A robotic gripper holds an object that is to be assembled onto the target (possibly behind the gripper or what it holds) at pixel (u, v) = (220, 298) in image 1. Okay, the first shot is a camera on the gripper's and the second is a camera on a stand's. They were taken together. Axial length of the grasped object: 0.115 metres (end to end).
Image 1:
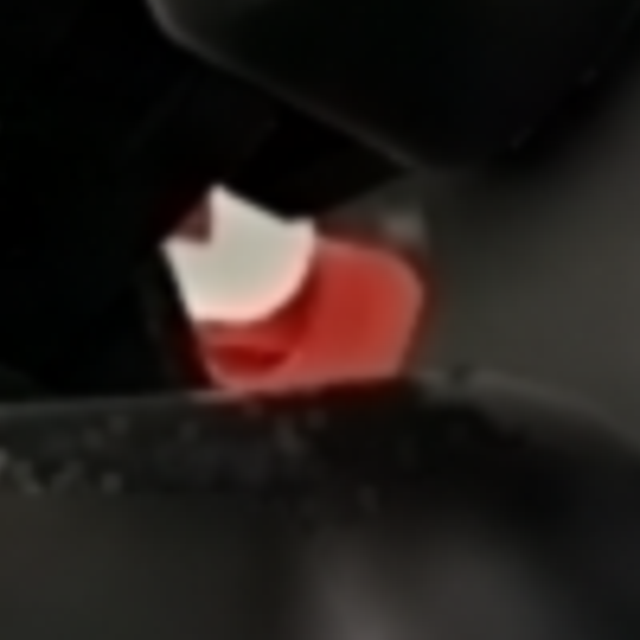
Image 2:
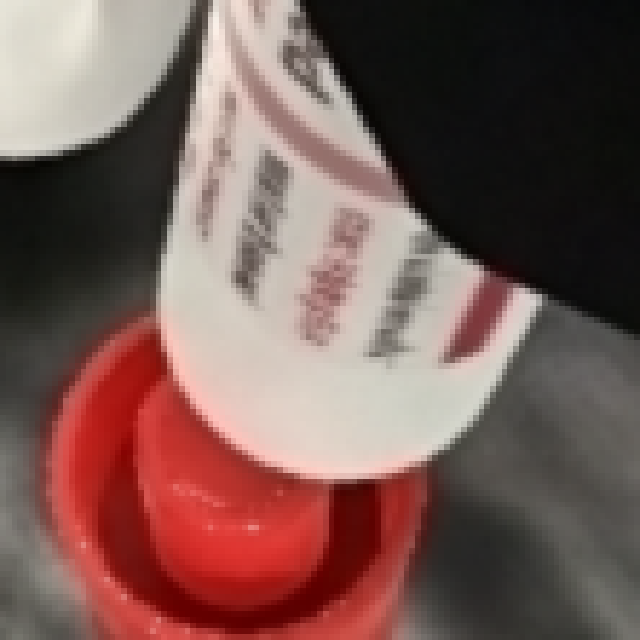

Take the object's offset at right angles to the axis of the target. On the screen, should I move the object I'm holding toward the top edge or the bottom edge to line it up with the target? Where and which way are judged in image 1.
bottom
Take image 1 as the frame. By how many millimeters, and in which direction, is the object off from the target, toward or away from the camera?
3.7 mm toward the camera
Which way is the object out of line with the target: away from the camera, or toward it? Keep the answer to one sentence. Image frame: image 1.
It is out of line toward the camera.
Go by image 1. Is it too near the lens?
Yes
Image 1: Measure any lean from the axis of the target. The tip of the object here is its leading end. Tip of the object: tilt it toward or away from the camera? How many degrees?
Toward, 6°
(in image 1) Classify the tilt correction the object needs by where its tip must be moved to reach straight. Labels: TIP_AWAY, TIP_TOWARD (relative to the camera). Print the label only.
TIP_TOWARD
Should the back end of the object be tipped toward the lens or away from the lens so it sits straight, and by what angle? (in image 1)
Away from the lens, 6°
